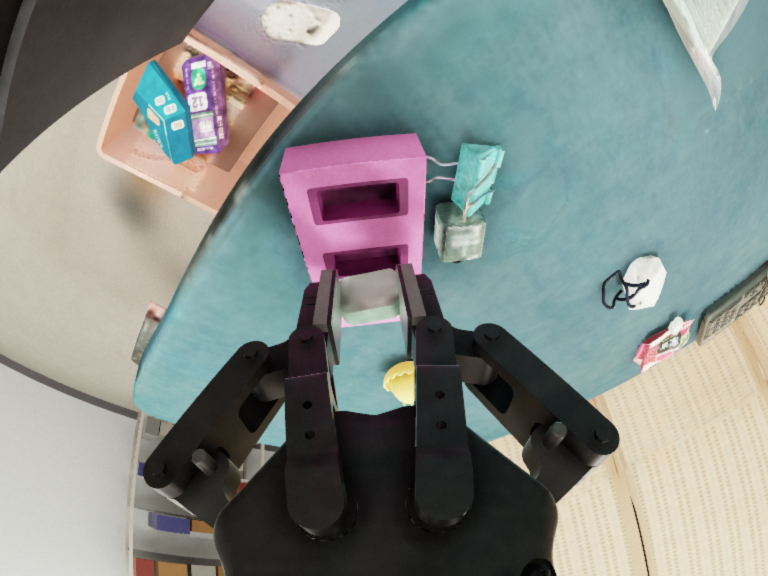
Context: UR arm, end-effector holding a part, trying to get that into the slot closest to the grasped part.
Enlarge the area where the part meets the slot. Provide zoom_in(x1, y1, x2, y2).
zoom_in(300, 210, 420, 330)
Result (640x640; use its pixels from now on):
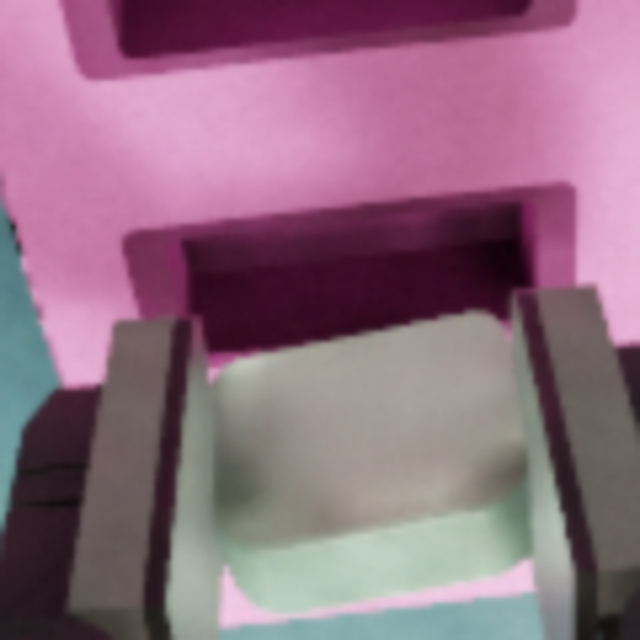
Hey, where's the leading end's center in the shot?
(364, 372)
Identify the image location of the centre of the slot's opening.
(356, 281)
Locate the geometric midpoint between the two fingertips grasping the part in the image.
(364, 441)
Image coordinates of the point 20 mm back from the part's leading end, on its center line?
(380, 551)
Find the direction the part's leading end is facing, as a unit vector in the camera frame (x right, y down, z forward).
[-0.10, -0.75, 0.66]
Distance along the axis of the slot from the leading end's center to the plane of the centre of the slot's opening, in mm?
8.3 mm
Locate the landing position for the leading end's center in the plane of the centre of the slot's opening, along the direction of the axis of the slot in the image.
(357, 303)
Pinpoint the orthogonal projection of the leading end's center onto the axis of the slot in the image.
(363, 349)
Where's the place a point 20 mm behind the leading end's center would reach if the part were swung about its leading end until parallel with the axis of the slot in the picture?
(384, 557)
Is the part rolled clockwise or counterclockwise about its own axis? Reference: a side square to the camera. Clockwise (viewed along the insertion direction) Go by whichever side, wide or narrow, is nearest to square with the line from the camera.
counterclockwise
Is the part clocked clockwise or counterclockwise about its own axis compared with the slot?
counterclockwise
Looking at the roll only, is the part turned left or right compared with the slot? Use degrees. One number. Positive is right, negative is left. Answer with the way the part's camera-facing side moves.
-8
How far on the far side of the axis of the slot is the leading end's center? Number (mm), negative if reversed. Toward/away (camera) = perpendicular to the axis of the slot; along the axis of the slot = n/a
3.0
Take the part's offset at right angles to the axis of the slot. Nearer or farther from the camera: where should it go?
nearer
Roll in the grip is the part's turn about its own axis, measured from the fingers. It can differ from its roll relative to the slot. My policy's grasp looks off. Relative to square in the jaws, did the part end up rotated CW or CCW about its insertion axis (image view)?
CCW
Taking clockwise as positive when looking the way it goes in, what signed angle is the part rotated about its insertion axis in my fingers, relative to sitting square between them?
-9°
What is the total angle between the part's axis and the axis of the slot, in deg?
3 degrees
